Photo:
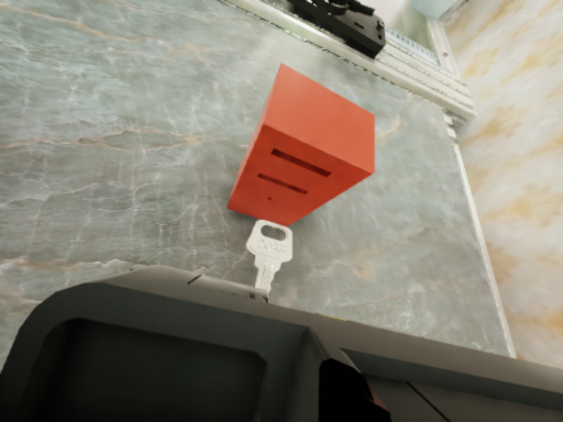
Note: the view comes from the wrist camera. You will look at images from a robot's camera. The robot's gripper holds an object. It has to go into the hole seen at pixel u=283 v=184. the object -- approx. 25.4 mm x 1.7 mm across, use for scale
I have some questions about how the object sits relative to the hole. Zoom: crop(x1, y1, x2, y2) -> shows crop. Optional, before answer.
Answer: crop(200, 130, 390, 320)
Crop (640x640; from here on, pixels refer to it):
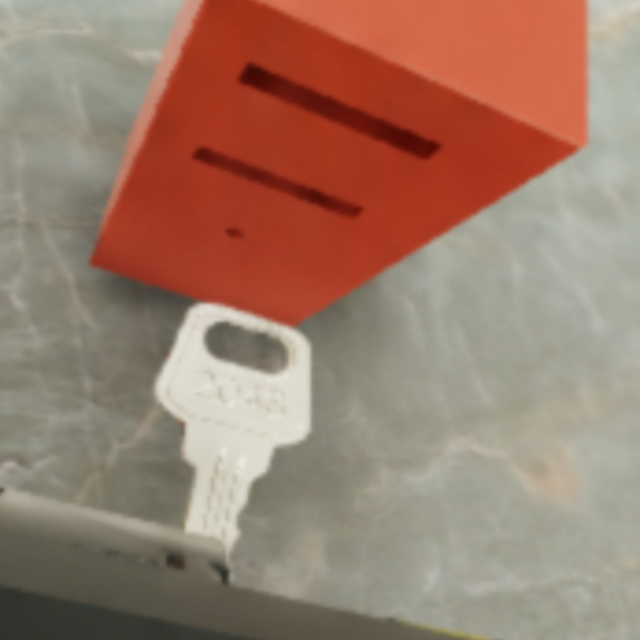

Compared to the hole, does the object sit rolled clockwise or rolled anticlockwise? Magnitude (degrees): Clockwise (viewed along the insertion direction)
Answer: clockwise, 1 degree

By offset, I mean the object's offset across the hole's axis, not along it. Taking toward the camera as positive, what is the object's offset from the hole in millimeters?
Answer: -13.4 mm
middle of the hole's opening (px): [279, 184]
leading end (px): [253, 316]
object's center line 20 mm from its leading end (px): [227, 440]
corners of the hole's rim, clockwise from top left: [198, 145], [365, 209], [352, 218], [191, 158]
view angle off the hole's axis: 59 degrees
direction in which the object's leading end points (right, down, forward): [0.18, -0.90, 0.40]

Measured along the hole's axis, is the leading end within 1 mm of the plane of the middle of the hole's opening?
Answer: no
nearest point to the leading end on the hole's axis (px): [258, 285]
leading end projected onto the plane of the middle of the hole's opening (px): [272, 223]
